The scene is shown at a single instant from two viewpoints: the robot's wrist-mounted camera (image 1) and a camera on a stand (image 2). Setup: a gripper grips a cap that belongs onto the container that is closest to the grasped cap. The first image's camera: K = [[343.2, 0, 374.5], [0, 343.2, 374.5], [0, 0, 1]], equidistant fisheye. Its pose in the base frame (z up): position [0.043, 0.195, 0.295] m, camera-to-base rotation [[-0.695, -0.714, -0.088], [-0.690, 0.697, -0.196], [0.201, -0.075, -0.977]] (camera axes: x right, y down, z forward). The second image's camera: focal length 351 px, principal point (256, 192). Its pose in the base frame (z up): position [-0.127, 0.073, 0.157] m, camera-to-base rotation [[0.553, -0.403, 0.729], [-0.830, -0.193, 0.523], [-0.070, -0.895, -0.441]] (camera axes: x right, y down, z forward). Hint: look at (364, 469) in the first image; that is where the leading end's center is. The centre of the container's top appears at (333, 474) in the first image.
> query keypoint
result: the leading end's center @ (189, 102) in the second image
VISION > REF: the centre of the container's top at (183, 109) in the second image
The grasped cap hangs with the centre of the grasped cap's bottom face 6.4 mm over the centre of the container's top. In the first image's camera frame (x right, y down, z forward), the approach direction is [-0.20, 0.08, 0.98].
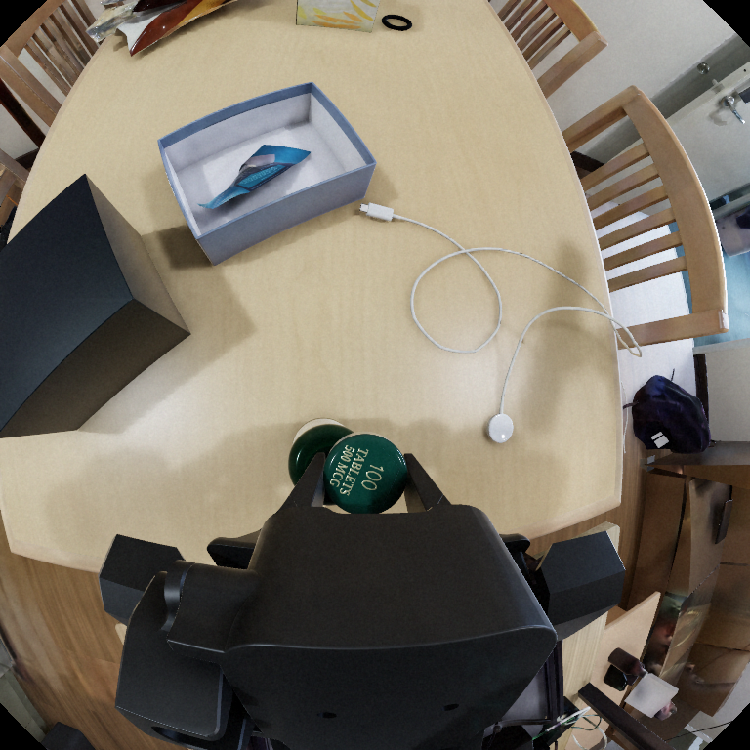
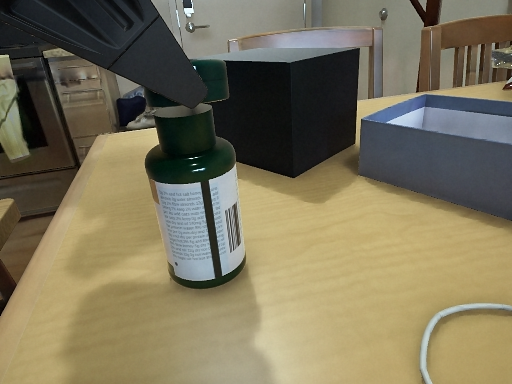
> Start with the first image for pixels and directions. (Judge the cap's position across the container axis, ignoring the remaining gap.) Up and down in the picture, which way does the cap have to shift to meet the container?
Down

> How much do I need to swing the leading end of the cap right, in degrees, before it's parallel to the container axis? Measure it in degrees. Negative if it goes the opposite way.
-8

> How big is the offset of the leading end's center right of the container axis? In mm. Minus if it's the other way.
15.3

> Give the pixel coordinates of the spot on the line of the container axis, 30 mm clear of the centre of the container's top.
(339, 488)

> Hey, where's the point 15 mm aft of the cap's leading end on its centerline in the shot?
(365, 475)

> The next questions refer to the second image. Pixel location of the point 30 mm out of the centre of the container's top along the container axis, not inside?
(173, 49)

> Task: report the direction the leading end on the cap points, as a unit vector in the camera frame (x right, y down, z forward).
[0.10, 0.94, 0.32]

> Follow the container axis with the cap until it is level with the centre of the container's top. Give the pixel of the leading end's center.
(191, 115)

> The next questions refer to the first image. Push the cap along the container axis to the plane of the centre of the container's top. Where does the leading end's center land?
(362, 466)

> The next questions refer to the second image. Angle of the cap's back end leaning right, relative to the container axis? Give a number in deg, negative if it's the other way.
0

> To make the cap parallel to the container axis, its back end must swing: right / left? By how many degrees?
0 degrees
